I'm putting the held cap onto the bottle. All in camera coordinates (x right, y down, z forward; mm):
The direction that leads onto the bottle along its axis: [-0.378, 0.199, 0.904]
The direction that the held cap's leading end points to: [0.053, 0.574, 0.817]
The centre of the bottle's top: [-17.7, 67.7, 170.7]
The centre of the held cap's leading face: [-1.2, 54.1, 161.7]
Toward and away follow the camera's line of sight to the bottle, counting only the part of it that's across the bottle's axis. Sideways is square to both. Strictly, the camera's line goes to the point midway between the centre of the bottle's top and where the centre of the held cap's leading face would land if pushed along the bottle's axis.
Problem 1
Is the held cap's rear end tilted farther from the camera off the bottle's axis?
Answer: no
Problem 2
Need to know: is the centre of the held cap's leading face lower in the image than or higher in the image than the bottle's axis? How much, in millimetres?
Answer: 15 mm higher
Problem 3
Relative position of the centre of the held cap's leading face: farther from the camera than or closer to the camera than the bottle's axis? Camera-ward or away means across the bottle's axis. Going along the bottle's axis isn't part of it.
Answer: farther
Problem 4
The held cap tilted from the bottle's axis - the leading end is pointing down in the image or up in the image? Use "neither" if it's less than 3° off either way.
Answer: down
